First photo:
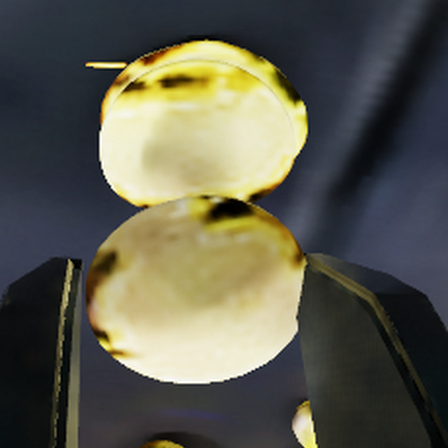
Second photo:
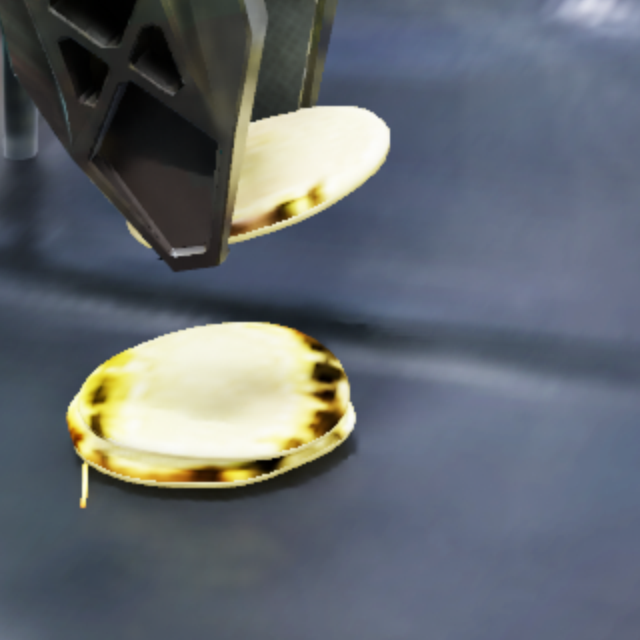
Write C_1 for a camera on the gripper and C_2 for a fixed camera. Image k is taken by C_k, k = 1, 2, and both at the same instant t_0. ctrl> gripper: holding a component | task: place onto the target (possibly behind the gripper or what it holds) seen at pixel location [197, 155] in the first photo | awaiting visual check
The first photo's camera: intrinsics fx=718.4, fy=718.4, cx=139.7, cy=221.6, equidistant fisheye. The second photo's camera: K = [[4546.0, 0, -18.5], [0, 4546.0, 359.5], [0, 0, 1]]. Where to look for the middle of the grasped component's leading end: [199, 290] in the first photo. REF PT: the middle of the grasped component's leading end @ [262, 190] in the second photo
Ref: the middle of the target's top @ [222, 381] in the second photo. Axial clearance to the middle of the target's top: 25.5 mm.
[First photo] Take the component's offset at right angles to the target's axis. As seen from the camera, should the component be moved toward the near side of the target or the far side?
near
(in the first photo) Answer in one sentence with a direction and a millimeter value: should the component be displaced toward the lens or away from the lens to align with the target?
It should be displaced 6.1 mm toward the lens.
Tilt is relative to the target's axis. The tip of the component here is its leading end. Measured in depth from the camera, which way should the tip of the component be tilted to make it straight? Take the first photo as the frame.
Toward the camera
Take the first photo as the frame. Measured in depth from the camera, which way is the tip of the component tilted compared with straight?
Away from the camera
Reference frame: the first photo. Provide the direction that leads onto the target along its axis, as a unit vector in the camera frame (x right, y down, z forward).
[0.04, -0.69, 0.73]
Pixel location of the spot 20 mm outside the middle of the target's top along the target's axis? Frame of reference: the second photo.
[214, 230]
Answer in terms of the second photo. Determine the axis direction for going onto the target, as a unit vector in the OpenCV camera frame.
[0.07, 0.90, 0.44]
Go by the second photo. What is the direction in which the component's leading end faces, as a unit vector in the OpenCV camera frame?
[0.36, 0.86, 0.36]
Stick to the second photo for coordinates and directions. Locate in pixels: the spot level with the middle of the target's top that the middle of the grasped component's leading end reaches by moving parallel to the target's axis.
[272, 383]
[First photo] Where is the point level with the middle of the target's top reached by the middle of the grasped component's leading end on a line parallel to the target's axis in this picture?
[196, 182]
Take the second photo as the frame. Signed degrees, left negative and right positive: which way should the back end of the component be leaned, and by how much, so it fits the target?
+17°
